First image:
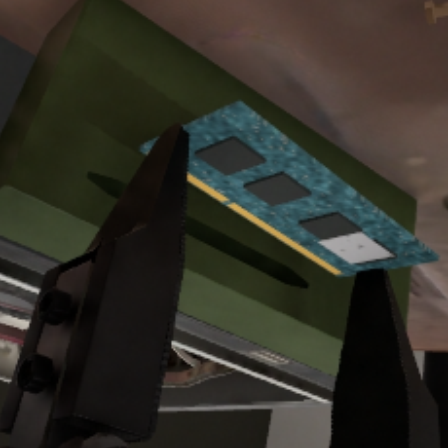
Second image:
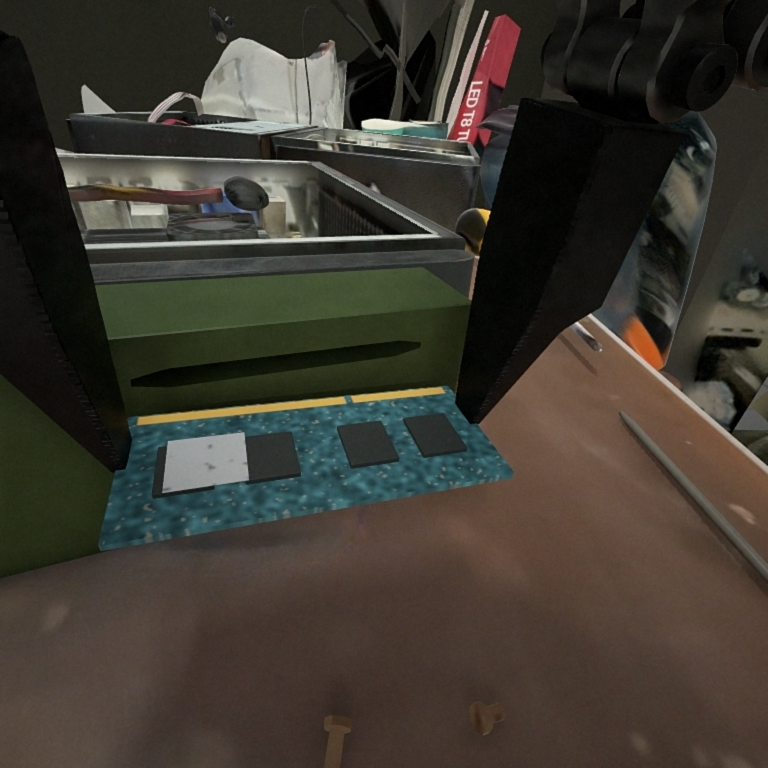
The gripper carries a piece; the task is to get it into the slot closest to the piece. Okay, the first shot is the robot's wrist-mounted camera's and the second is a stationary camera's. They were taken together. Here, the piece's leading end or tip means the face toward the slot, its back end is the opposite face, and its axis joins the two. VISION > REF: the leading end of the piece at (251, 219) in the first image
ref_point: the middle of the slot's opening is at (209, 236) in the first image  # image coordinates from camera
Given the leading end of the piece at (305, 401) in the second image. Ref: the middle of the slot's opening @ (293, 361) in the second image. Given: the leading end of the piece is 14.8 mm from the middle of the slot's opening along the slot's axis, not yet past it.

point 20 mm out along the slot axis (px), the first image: (260, 217)
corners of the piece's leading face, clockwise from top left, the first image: (139, 145), (339, 273), (338, 277), (138, 149)
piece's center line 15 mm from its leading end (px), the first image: (299, 206)
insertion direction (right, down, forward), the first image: [-0.64, 0.27, 0.72]
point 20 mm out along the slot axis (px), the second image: (318, 408)
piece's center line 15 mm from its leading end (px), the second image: (318, 447)
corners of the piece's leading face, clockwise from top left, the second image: (127, 417), (447, 385), (447, 389), (129, 421)
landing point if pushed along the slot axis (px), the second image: (288, 367)
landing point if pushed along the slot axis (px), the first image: (215, 233)

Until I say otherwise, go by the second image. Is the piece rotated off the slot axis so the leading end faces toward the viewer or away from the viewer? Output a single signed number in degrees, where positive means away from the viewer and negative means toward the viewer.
+1.8

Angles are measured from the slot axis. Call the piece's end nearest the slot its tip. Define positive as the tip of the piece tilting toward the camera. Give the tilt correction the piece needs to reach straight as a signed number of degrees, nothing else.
1.8

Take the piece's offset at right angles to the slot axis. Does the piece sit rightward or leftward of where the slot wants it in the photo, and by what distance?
Leftward, 1.8 mm

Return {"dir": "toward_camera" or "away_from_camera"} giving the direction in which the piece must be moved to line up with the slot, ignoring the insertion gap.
{"dir": "toward_camera"}

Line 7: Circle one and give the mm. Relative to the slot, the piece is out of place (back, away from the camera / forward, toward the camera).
Back, away from the camera, 0.9 mm

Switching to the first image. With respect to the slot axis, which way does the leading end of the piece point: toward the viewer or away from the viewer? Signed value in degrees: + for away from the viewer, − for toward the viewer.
-5.1

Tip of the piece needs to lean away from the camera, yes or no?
Yes
